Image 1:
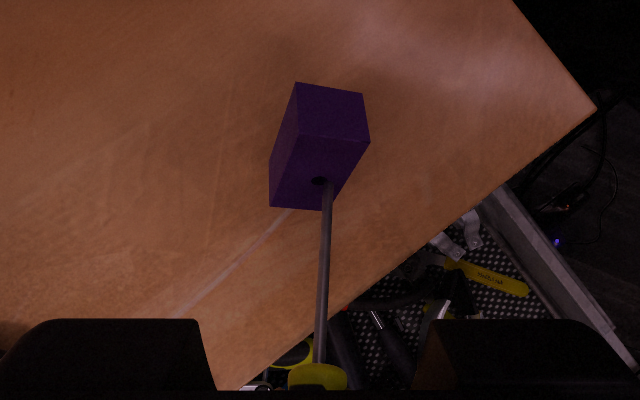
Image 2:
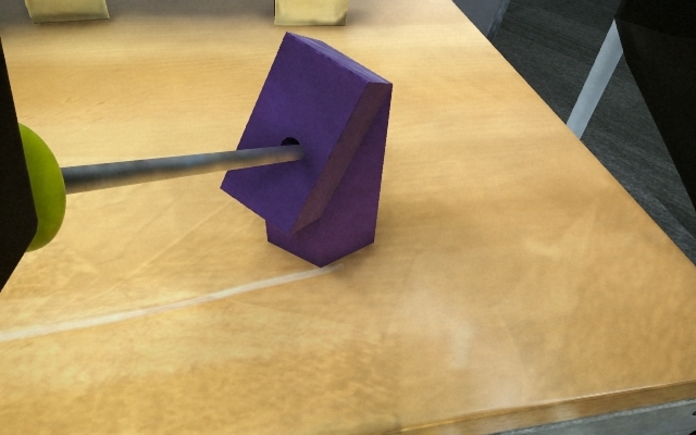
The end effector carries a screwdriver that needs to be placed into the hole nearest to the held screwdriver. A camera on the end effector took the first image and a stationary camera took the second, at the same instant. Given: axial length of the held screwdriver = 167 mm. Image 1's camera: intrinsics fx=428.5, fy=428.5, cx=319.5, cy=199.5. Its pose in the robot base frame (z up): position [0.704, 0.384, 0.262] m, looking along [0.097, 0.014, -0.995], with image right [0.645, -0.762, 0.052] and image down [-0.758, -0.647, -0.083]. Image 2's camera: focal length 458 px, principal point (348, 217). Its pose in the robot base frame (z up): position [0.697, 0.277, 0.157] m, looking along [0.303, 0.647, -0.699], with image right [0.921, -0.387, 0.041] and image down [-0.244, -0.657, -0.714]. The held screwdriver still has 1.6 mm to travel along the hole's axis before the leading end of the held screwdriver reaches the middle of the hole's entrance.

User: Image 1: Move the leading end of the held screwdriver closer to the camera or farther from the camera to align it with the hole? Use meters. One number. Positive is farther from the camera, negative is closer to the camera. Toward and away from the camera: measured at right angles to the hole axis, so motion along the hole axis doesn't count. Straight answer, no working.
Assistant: +0.0001
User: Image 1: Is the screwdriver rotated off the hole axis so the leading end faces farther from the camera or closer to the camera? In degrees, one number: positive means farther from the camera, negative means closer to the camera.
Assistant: +1
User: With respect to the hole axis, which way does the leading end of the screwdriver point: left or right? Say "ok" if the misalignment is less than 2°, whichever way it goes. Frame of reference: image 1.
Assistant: right
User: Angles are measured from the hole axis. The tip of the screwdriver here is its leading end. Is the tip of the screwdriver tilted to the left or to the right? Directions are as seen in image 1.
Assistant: The tip is tilted to the right.
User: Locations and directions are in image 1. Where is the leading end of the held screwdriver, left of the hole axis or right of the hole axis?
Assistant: right
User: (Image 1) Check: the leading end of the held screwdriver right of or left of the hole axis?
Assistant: right
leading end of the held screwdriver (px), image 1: (328, 182)
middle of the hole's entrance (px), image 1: (319, 180)
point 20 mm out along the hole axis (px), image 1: (322, 219)
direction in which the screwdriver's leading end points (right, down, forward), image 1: [0.05, -0.85, 0.53]
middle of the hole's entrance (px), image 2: (290, 149)
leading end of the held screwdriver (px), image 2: (300, 151)
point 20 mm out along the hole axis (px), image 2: (258, 156)
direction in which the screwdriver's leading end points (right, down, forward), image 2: [0.45, -0.20, 0.87]
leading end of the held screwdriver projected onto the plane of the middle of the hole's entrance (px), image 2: (302, 151)
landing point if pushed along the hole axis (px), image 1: (328, 179)
